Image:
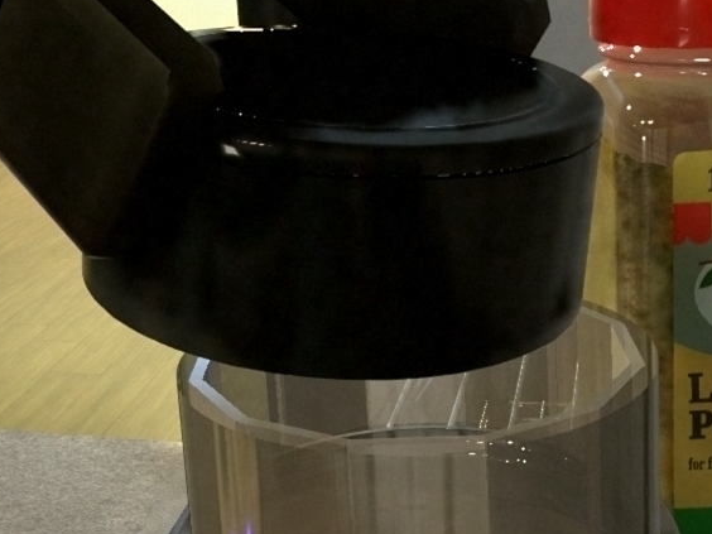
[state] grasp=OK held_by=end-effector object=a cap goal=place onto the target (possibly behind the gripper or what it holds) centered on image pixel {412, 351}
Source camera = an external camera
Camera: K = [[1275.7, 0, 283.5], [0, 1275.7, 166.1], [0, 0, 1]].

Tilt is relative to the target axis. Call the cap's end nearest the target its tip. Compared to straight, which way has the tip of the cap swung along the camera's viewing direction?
Away from the camera
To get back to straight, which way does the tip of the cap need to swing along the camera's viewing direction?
Toward the camera
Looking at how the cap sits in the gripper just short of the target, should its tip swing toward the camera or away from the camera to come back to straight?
Its tip should swing 5° toward the camera.
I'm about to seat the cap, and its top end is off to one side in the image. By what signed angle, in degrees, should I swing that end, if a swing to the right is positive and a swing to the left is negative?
-7°
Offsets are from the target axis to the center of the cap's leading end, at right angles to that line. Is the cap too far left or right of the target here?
left
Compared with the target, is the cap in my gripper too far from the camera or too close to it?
It's too far from the camera.
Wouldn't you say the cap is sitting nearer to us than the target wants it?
No
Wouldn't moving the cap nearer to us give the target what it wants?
Yes
